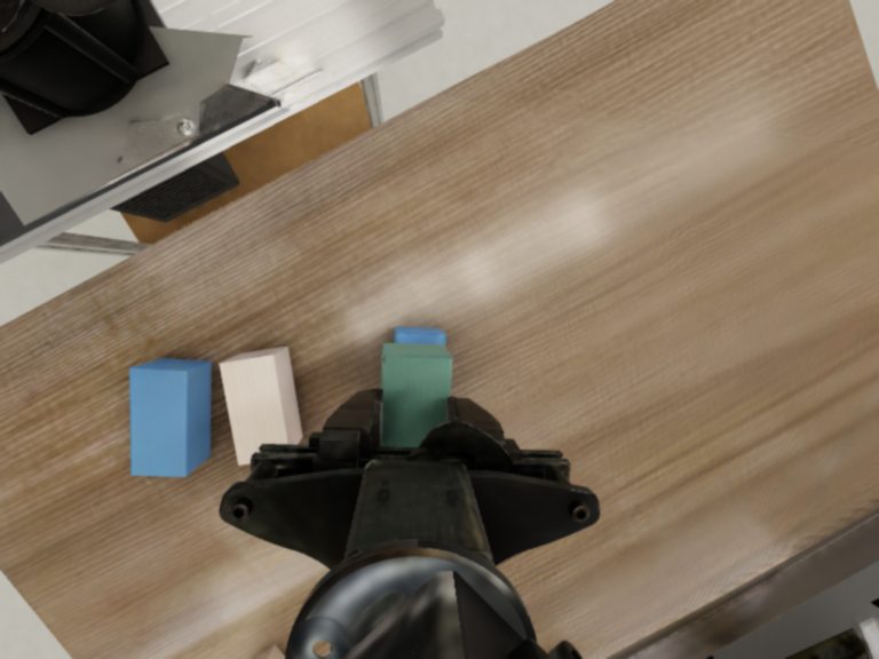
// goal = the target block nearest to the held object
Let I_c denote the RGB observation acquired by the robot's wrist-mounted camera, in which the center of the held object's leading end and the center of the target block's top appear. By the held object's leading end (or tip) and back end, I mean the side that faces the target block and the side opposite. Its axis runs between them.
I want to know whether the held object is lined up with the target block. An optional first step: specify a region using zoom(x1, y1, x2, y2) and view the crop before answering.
zoom(300, 280, 520, 500)
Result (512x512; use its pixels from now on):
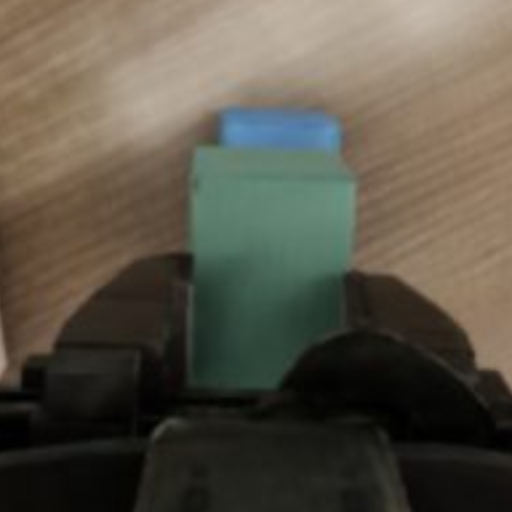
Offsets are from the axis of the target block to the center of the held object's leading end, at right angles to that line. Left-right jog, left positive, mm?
-4 mm
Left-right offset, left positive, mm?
4 mm
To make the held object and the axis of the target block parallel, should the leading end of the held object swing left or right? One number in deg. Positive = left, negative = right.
0.0
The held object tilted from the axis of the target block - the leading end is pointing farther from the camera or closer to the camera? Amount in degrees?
1.9° closer
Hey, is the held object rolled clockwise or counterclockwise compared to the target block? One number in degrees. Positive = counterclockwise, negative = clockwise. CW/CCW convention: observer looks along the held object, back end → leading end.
0.5
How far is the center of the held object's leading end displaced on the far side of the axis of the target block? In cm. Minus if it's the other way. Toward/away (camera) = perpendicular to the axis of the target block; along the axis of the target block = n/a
0.2
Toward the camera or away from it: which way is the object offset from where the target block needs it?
Away
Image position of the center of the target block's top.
(275, 244)
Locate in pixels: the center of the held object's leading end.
(259, 286)
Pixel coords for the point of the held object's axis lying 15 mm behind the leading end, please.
(261, 312)
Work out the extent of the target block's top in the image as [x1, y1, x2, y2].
[209, 118, 341, 364]
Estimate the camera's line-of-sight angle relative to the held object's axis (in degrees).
19.5
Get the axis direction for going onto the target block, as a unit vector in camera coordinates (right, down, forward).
[-0.08, -0.12, 0.99]
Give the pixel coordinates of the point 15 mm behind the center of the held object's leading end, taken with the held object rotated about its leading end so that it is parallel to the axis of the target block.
(260, 309)
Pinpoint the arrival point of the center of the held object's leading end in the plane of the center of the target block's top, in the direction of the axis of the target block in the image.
(258, 251)
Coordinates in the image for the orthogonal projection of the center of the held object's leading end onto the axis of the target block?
(278, 278)
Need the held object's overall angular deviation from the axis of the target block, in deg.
1.9
